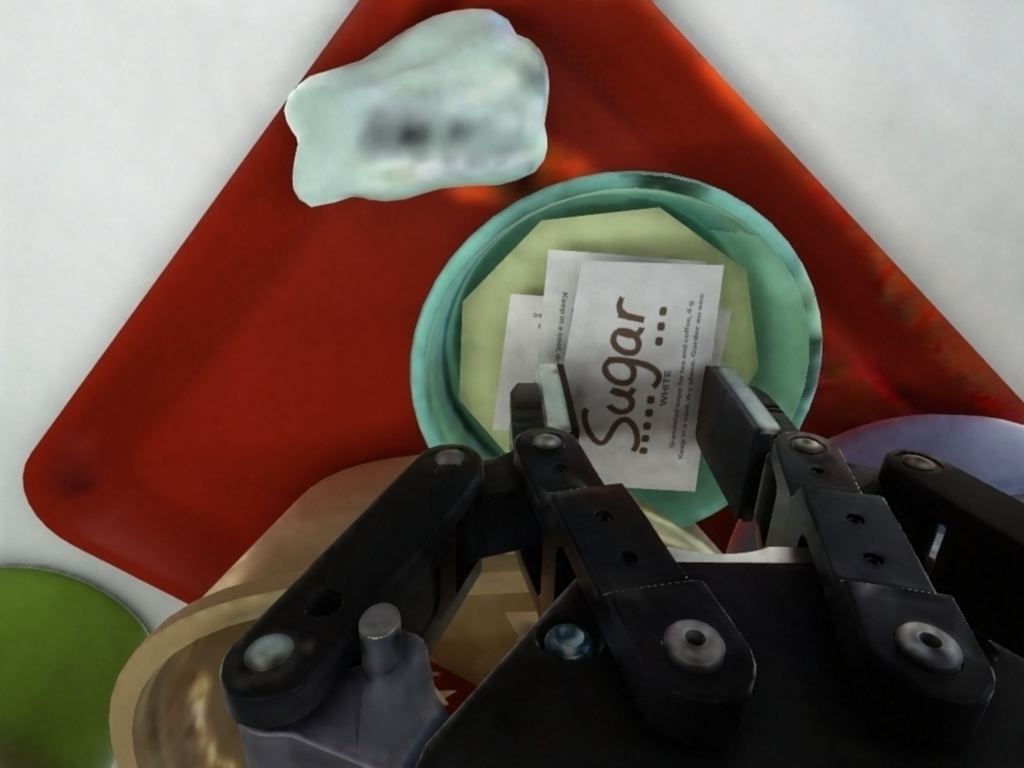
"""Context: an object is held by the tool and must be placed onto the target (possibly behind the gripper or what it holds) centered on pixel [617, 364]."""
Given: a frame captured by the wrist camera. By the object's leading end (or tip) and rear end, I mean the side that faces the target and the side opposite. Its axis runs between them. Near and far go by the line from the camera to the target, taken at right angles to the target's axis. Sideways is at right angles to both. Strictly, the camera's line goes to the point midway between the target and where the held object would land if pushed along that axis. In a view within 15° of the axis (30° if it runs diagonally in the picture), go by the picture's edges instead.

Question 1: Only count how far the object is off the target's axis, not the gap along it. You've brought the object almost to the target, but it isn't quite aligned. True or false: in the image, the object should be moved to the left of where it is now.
True
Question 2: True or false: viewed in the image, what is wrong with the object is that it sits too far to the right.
True
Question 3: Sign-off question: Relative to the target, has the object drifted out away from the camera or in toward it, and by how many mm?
Out away from the camera, 1.6 mm
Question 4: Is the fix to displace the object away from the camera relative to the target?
No
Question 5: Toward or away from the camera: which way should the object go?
Toward the camera
